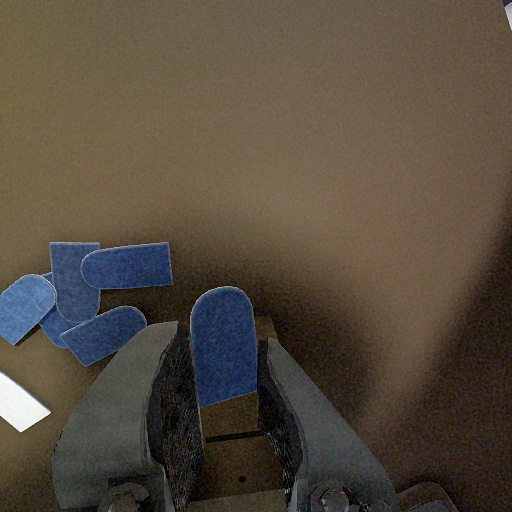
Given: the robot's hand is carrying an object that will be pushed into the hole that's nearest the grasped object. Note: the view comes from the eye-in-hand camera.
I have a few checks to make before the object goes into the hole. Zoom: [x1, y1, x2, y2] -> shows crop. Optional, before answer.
[140, 260, 370, 490]
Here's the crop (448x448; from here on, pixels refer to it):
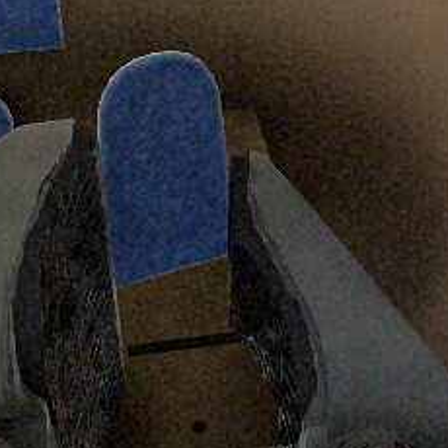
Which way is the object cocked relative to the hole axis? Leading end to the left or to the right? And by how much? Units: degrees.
Left, 0.3°
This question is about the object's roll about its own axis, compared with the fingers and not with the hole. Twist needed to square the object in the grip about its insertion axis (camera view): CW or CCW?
CW
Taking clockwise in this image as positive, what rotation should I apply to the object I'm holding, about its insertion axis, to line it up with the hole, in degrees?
+13.9°
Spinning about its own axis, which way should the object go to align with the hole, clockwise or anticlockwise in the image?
It should go clockwise.
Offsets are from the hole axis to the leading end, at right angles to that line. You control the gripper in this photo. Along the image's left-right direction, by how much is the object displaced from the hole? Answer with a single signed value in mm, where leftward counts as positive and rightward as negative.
+2 mm
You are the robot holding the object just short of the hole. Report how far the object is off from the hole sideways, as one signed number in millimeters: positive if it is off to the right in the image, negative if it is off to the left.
-2 mm
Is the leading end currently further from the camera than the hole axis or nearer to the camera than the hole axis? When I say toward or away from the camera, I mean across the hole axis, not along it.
Nearer
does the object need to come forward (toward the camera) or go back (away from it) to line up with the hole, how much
back, 2 mm
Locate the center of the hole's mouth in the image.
(188, 343)
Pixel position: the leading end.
(172, 268)
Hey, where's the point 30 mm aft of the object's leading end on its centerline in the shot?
(159, 98)
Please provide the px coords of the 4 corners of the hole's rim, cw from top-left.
(126, 345), (248, 329), (250, 340), (127, 357)
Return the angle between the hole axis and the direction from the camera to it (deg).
45.8°
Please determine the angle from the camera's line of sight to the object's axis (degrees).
49.9°
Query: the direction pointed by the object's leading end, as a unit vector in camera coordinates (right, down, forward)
[0.04, 0.92, 0.40]
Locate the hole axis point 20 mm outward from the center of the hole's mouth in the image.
(180, 244)
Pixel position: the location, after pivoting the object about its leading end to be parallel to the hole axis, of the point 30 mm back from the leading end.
(157, 98)
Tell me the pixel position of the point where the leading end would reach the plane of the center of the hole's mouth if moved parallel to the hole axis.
(180, 354)
